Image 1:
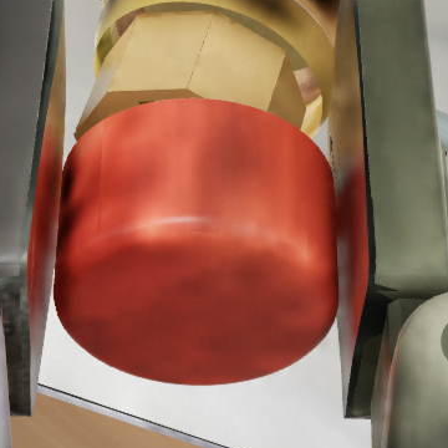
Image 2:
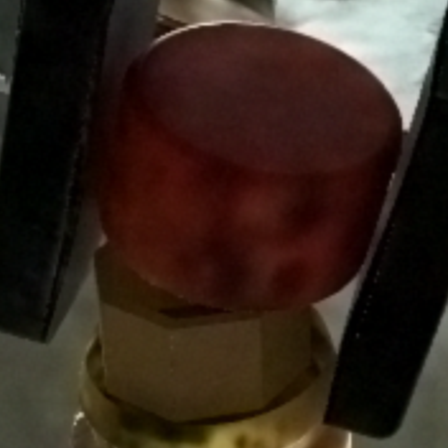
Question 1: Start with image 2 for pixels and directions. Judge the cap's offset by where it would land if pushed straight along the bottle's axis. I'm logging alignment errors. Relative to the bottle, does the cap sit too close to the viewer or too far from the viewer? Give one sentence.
It sits too far from the viewer.

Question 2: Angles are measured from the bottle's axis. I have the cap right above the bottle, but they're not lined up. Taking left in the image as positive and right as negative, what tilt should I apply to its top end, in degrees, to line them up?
11.8°

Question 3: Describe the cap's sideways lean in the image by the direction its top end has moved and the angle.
Right, 11.8°

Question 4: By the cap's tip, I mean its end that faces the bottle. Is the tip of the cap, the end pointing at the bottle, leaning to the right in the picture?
No

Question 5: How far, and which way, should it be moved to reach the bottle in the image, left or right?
3 mm left

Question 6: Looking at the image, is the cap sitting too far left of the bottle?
No

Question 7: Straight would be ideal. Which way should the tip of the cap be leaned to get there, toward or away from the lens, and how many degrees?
Toward the lens, 5.2°

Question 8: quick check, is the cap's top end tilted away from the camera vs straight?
no
